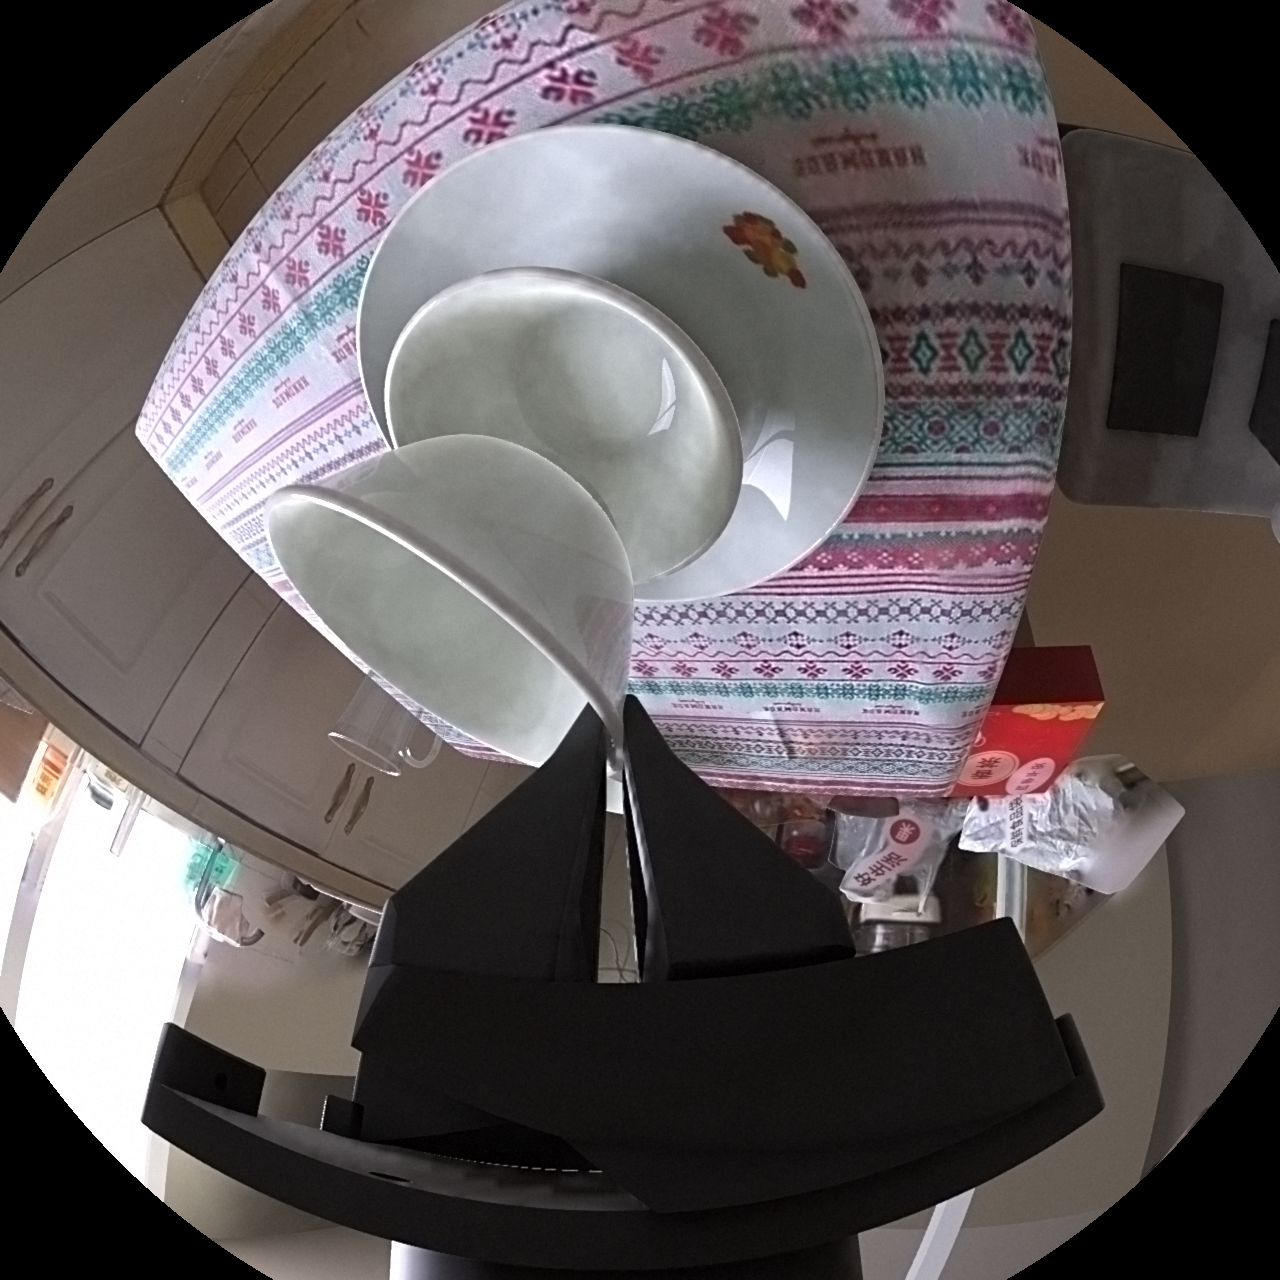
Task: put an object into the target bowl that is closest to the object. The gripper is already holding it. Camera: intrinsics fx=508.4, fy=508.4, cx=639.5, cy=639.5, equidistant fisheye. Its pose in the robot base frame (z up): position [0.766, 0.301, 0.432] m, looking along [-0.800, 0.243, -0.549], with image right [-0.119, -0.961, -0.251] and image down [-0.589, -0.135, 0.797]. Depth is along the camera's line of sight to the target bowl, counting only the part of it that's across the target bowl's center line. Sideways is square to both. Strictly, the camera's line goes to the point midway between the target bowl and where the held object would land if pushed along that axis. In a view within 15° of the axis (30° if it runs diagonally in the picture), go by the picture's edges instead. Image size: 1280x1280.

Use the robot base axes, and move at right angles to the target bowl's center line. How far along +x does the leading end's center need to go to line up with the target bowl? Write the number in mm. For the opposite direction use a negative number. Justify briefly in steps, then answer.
Move right ≈ -7.3 mm, along [-0.63, -0.77, 0.00]
Move farther from the camera ≈ -14.6 mm, along [-0.77, 0.63, 0.00]
x: -7.3 × -0.63 + -14.6 × -0.77 = 15.8 mm
Answer: 15.8
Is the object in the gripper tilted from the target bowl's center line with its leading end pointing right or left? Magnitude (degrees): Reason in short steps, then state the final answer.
Leading end at (535, 515)
50 mm back along its center line: (433, 650)
If it were straight, that would be at (458, 656)
The difference has a component of 25.0 px left
At about 4.08 px/mm, that's 25.0 / 4.08 = 6.1 mm
Its tail end leans asin(6.1 / 50) = 7° that way, so its leading end points right
Answer: 7° right
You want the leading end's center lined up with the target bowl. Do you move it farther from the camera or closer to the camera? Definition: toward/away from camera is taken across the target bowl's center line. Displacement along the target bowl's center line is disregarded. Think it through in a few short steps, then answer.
Leading end at (535, 515), target bowl at (543, 457)
Gap along the axis ≈ 7.1 mm
Pushed straight in, it lands at (544, 500)
Its miss has a component of 36.0 px farther from the camera
Scale that way ≈ 2.47 px/mm
Offset = 36.0 / 2.47 = 14.6 mm
Answer: closer
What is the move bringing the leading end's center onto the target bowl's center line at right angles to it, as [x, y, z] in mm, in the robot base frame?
[15.9, -3.7, 0.0]
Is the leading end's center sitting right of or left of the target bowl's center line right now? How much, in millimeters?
7.3 mm right
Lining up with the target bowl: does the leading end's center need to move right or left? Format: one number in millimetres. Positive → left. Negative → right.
7.3
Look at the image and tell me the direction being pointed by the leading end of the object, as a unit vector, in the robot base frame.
[0.01, -0.17, -0.99]
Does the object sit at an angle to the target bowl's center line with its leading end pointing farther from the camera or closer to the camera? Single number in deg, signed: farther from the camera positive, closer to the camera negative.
-7
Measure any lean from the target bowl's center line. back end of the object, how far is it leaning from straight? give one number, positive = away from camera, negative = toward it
+7°
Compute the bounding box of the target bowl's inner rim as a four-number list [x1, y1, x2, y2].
[390, 280, 728, 579]
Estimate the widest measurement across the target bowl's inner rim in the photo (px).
355
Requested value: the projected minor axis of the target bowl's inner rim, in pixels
276
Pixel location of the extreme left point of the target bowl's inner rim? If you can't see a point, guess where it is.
(393, 370)
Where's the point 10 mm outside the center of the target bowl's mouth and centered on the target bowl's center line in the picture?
(528, 478)
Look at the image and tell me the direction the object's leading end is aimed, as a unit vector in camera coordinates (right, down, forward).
[0.41, -0.77, 0.49]
